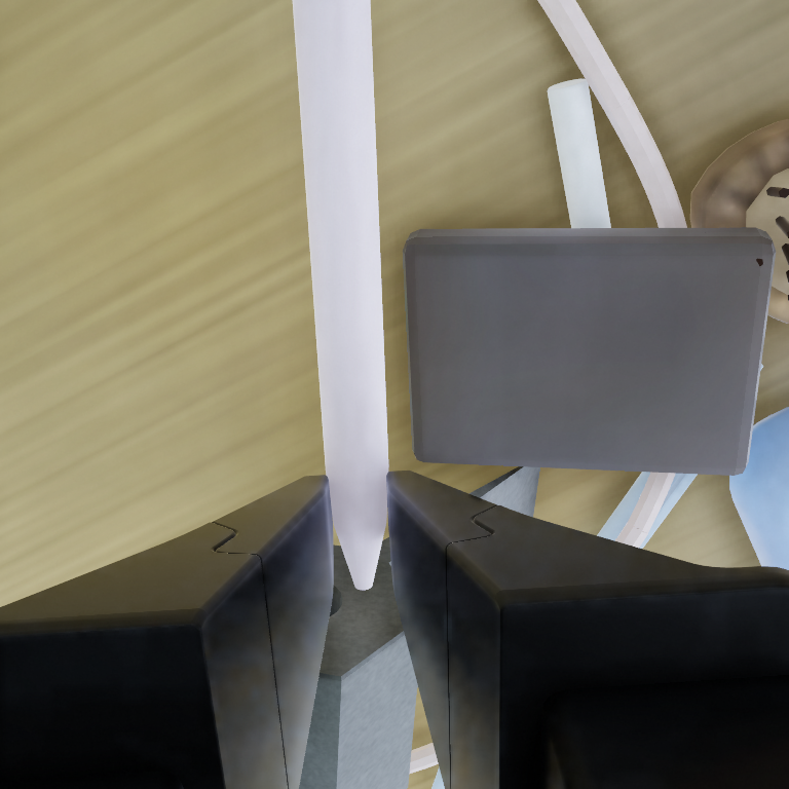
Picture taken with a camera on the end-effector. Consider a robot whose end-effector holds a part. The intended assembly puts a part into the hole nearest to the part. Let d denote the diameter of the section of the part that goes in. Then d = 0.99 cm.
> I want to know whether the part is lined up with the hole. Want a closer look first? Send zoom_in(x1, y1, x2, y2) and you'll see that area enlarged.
zoom_in(250, 420, 560, 730)
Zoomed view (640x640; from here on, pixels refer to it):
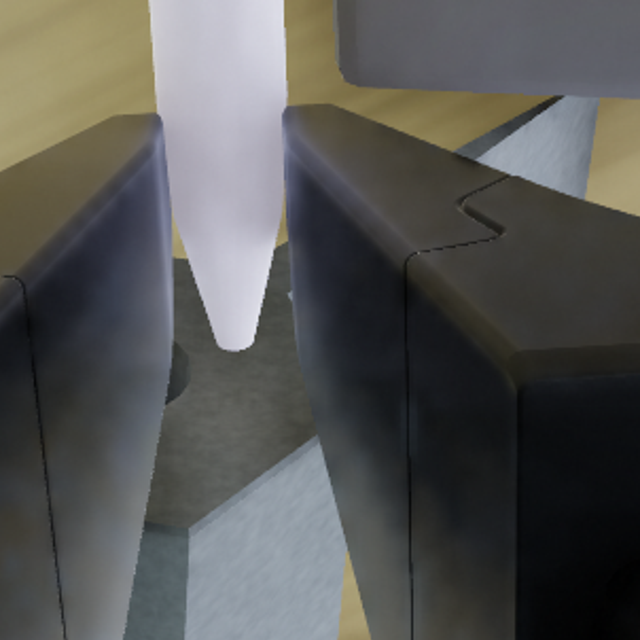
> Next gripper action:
Tilt the part's tail end 5 degrees to the right, pivoting on its leading end. Shift the part 10 mm to the left and 7 mm further from the camera. Then push it straight in.
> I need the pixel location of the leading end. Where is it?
[235, 339]
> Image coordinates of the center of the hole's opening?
[119, 369]
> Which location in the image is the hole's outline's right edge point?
[192, 371]
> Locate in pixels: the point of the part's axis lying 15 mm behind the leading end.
[226, 179]
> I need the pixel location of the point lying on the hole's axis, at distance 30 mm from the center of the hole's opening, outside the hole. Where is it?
[127, 61]
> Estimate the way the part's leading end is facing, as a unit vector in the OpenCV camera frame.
[0.03, 0.92, 0.39]
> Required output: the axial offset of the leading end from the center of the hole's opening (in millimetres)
8
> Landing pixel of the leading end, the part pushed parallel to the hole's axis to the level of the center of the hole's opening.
[230, 423]
